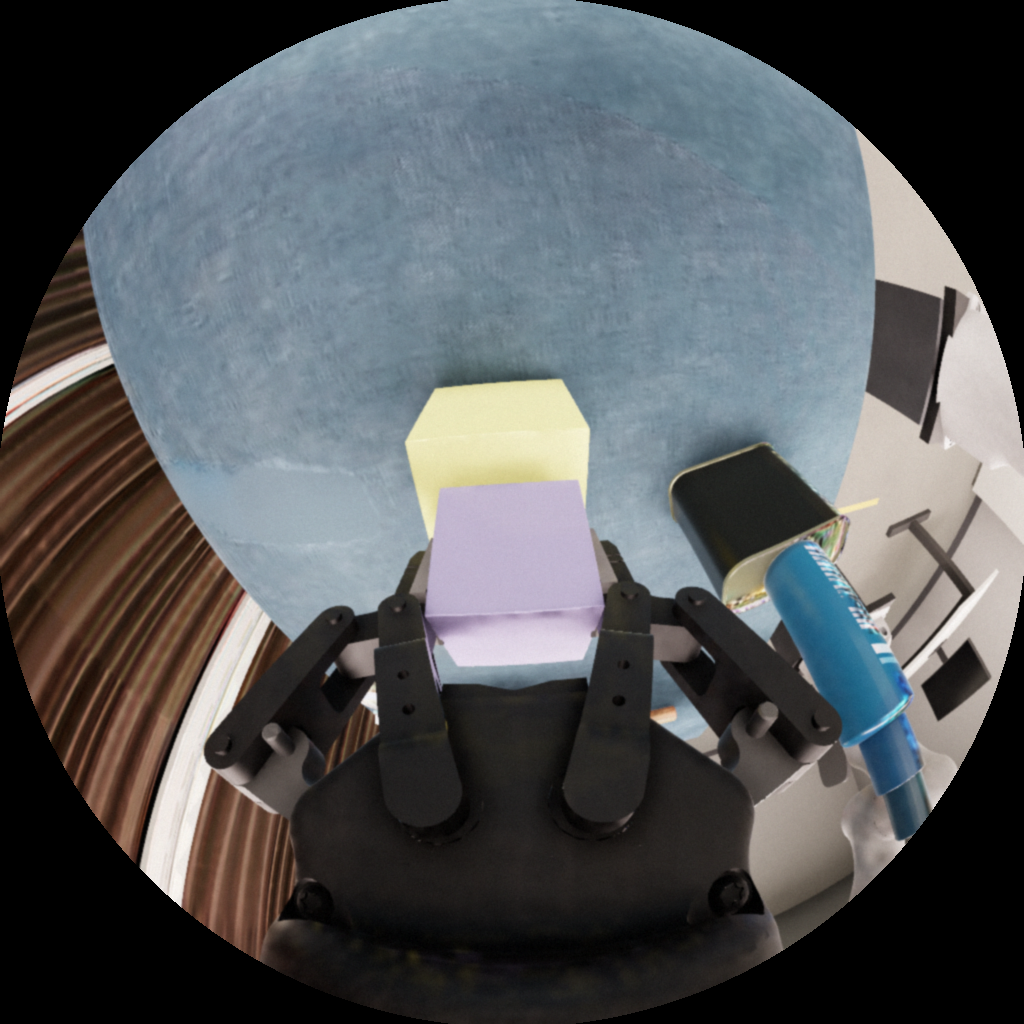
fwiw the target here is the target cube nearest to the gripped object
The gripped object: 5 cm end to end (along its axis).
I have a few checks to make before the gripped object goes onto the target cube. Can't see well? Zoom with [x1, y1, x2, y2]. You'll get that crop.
[320, 360, 640, 680]
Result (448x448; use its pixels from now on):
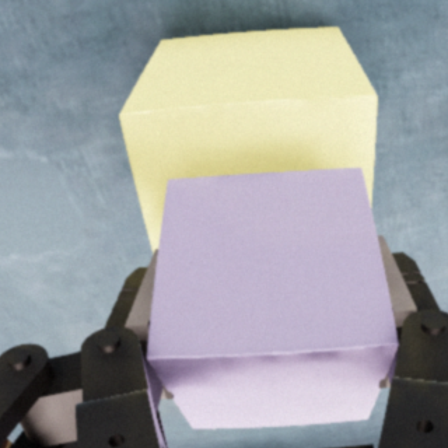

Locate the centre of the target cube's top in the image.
(256, 210)

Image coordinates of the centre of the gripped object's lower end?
(269, 233)

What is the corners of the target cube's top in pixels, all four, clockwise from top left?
(116, 113), (379, 94), (365, 285), (164, 297)

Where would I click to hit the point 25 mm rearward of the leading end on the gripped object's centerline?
(272, 307)

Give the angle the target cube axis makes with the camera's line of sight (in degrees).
36

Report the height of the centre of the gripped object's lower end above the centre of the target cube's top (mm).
7.3

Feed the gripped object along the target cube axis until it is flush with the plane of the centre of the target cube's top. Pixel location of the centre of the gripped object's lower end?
(268, 217)

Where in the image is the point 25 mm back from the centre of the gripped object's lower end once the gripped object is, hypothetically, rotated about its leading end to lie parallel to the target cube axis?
(271, 295)

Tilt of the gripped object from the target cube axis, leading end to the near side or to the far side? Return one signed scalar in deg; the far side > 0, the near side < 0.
-13

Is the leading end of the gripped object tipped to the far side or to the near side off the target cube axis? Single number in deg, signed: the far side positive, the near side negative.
-13

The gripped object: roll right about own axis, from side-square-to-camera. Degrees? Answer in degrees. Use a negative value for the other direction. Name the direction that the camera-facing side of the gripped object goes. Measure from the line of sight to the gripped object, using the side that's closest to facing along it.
-1

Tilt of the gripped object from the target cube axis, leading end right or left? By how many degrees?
0°

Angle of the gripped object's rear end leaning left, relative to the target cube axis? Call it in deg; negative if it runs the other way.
0

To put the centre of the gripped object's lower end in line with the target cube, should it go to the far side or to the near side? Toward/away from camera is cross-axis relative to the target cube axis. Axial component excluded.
Near side

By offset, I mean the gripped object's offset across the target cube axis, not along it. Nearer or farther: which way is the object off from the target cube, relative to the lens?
Farther

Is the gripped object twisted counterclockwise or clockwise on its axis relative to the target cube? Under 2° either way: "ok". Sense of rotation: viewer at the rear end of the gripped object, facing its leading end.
ok

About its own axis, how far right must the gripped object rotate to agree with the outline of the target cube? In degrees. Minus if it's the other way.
0
